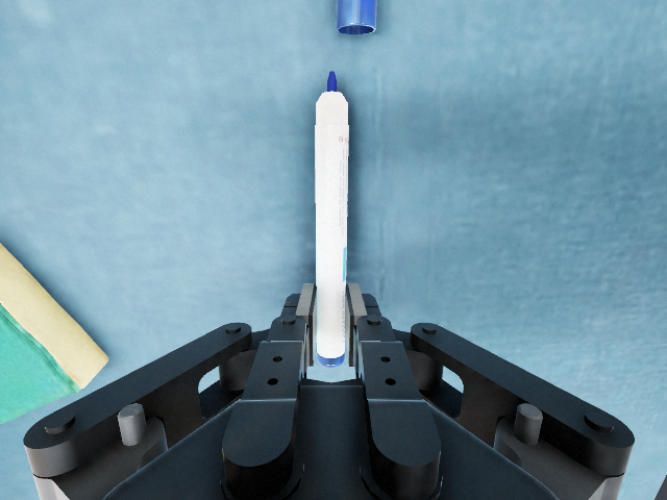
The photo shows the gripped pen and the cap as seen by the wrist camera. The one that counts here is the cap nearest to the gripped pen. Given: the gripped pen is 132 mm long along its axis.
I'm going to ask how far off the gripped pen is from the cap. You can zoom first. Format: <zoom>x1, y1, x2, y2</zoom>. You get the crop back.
<zoom>250, 0, 410, 160</zoom>
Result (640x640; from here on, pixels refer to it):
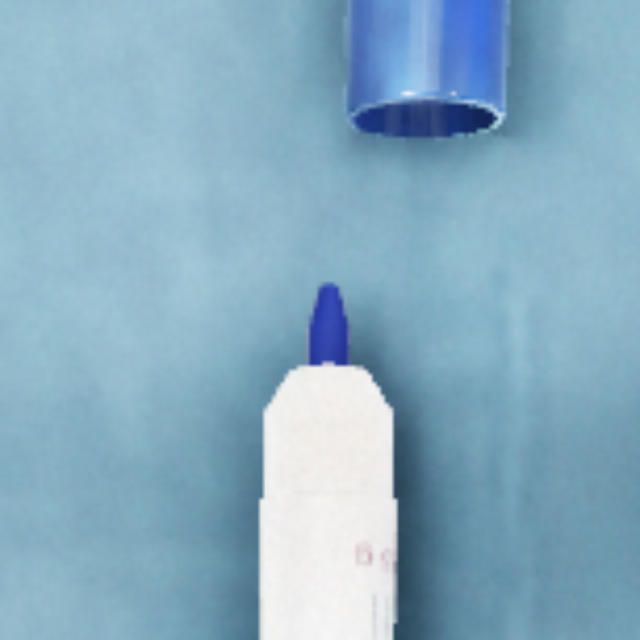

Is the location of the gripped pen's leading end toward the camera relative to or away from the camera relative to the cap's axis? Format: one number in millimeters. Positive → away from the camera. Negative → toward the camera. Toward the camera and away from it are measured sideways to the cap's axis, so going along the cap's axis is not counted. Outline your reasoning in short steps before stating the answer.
Leading end at x=329, y=286, cap at x=424, y=120
Gap along the axis ≈ 13.8 mm
Pushed straight in, it lands at x=329, y=124
Its miss has a component of 4.0 px away from the camera
Scale that way ≈ 2.65 px/mm
Offset = 4.0 / 2.65 = 1.5 mm
Answer: 1.5

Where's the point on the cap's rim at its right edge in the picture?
x=497, y=120

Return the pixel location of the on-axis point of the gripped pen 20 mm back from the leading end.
x=328, y=498

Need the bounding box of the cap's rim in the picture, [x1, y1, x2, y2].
[352, 101, 497, 137]

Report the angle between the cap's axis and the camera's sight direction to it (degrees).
78

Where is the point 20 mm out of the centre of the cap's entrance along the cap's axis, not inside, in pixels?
x=419, y=354
